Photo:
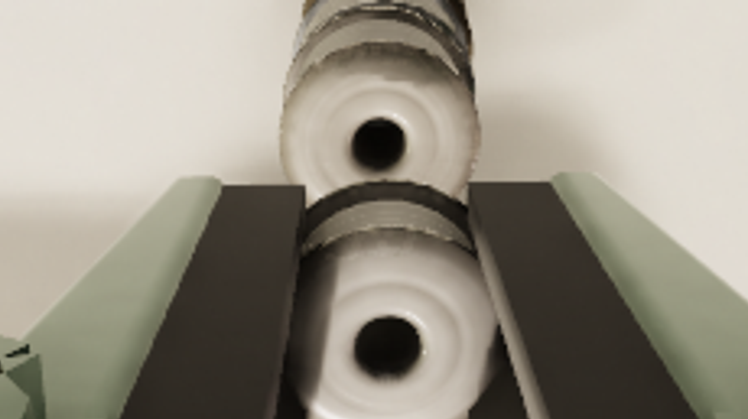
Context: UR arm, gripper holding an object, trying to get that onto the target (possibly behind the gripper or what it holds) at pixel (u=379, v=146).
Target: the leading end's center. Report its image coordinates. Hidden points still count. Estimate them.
(385, 285)
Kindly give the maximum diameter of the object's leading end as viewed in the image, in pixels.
229 px
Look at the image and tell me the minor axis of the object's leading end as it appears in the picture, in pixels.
205 px
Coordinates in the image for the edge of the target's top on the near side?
(374, 43)
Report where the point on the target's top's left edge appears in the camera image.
(277, 152)
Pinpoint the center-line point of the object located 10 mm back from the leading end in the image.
(387, 337)
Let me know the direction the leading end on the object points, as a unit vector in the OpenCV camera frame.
[0.01, -0.60, 0.80]
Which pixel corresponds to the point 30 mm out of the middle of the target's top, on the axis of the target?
(385, 295)
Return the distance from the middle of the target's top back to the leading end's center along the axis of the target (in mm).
21.5 mm
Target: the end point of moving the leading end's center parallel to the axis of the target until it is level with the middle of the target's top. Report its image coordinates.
(381, 182)
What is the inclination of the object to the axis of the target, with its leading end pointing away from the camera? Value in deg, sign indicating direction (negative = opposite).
4
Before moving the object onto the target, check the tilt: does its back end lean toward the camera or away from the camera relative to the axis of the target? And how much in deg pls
toward, 4 degrees
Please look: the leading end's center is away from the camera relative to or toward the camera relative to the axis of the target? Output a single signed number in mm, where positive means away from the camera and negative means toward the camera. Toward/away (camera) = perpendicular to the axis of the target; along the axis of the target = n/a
4.2
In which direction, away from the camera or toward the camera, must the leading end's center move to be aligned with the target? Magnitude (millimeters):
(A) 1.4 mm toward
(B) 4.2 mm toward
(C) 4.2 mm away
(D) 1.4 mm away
B
